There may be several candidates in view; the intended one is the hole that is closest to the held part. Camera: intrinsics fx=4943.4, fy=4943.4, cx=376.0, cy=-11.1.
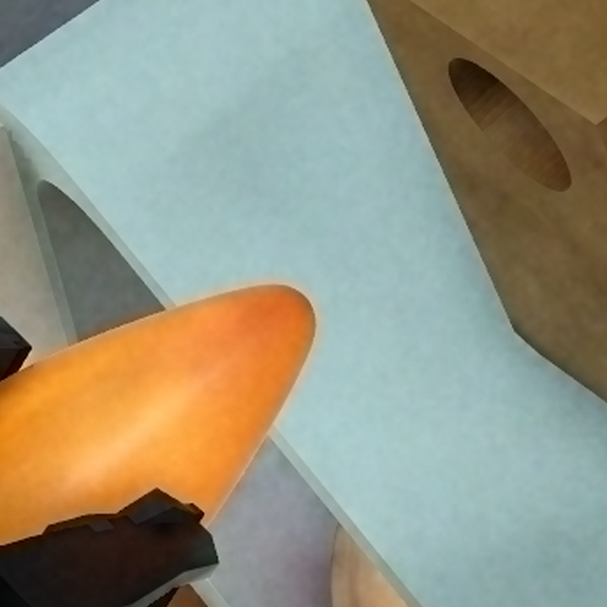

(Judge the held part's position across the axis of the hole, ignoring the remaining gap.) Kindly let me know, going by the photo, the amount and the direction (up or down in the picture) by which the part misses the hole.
Up, 0.9 mm
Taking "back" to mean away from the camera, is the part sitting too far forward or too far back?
too far forward
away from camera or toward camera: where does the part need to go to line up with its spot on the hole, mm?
away from camera, 3.3 mm
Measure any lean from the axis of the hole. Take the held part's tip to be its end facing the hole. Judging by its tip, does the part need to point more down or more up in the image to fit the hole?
up
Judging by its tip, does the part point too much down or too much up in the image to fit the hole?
down
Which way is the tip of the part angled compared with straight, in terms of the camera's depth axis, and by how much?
Toward the camera, 3°
